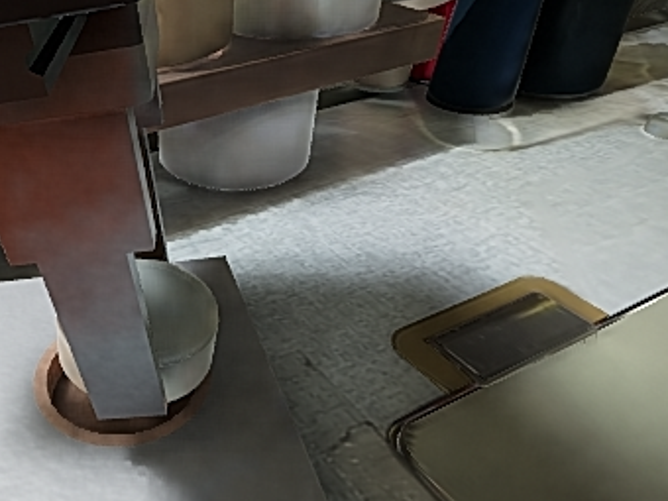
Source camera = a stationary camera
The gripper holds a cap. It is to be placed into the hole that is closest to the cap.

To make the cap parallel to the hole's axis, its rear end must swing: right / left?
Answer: left
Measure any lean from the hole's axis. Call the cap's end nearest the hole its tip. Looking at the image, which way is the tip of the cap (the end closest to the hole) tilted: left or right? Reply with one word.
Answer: left
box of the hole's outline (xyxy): [46, 320, 198, 434]
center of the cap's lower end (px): [135, 348]
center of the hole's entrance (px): [122, 371]
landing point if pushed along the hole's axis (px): [137, 371]
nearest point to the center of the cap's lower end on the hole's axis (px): [120, 348]
